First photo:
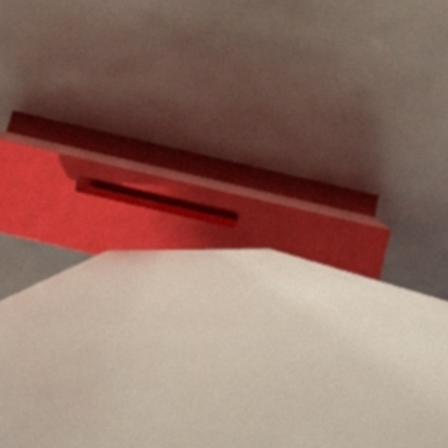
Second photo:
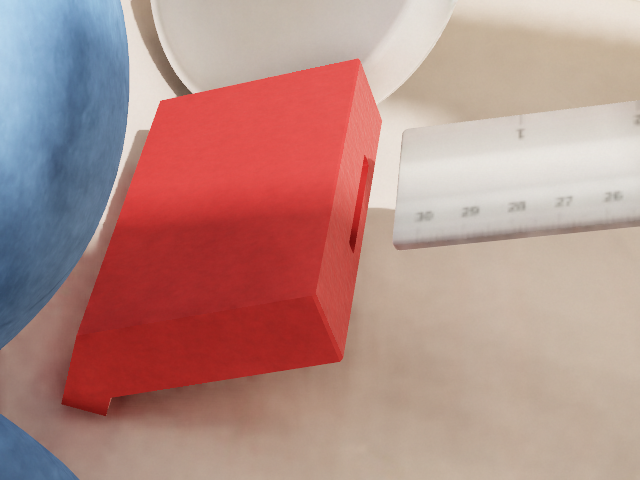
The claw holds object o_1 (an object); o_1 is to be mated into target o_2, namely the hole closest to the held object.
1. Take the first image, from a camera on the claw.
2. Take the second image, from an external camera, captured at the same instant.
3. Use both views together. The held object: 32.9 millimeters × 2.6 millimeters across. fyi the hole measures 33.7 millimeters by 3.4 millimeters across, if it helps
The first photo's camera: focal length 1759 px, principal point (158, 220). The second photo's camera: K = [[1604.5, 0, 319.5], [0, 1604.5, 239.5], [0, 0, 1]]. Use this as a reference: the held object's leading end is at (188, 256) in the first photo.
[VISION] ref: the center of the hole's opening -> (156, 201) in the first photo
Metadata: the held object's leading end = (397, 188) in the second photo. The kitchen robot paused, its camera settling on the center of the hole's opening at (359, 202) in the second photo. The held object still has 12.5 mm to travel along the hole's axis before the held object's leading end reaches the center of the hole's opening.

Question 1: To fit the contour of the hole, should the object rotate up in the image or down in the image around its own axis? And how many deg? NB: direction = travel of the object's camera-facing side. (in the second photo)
14 degrees up
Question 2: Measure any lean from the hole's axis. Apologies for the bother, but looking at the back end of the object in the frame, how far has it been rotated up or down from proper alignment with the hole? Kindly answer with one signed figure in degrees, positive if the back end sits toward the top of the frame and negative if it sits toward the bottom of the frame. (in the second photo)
-4°
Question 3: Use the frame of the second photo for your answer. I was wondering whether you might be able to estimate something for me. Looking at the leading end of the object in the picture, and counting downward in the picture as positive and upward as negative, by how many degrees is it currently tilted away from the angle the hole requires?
-4°
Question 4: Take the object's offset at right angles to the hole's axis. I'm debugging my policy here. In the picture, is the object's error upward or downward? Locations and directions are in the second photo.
Upward
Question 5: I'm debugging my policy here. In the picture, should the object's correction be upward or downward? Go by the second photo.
Downward
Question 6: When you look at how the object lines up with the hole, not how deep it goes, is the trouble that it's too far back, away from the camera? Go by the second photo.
No
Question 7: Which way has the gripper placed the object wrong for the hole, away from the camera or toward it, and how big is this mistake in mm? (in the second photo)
Toward the camera, 12 mm.
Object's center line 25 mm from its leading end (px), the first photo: (190, 259)
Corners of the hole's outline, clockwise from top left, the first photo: (77, 174), (239, 212), (235, 228), (73, 191)
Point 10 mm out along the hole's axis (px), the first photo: (153, 203)
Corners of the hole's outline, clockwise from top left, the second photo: (364, 153), (368, 164), (353, 255), (348, 243)
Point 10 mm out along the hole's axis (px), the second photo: (401, 194)
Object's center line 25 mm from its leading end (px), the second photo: (510, 176)
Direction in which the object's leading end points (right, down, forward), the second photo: [-0.95, 0.10, 0.29]
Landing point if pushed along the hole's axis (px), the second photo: (343, 199)
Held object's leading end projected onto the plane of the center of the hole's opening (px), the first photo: (191, 252)
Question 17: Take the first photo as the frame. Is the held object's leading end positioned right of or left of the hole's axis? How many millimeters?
7 mm right
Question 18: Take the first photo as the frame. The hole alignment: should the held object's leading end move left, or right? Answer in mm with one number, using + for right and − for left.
-7
